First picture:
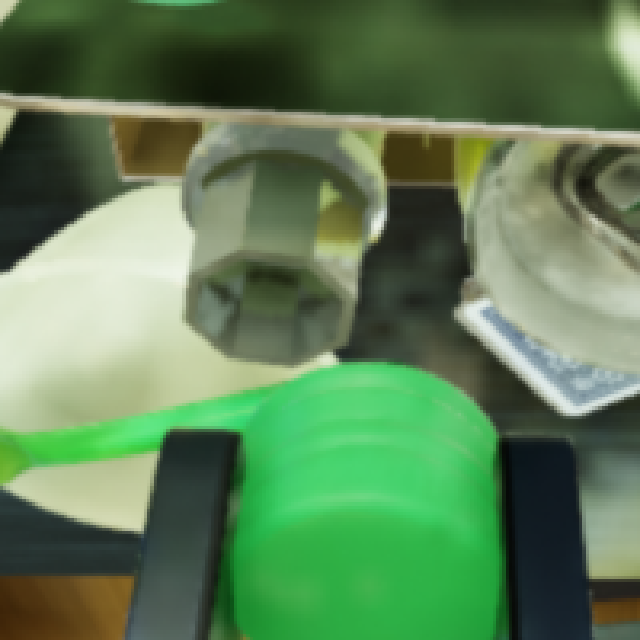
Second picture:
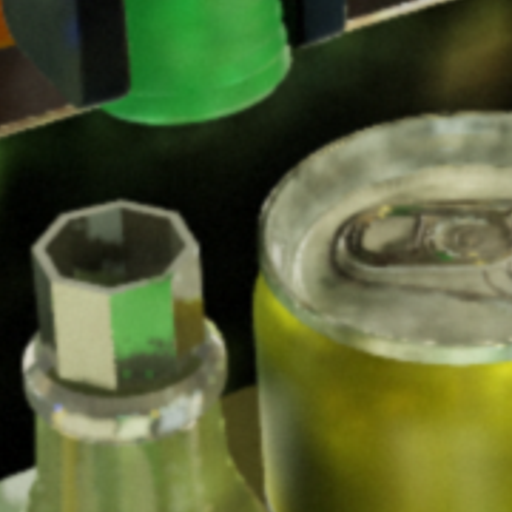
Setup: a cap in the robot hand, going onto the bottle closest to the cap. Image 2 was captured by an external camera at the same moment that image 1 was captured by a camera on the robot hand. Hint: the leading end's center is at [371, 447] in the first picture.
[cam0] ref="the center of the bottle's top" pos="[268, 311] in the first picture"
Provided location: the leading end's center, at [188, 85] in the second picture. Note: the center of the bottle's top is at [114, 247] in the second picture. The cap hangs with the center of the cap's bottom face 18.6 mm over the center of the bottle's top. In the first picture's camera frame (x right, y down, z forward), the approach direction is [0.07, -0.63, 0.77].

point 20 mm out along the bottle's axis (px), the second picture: [103, 111]
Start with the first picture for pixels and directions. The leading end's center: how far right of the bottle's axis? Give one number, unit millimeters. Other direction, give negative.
12.2
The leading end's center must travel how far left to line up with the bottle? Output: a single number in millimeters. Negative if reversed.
12.2
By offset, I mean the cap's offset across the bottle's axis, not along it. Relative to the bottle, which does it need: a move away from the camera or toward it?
away
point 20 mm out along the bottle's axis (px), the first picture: [247, 464]
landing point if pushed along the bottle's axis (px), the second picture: [196, 210]
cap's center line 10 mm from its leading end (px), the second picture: [178, 11]
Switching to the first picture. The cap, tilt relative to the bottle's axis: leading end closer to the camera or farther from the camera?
farther
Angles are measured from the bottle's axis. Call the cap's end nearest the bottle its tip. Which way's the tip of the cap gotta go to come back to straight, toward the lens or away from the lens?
Toward
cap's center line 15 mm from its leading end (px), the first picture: [366, 574]
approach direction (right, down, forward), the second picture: [0.04, 0.84, 0.54]
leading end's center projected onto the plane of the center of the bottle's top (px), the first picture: [378, 305]
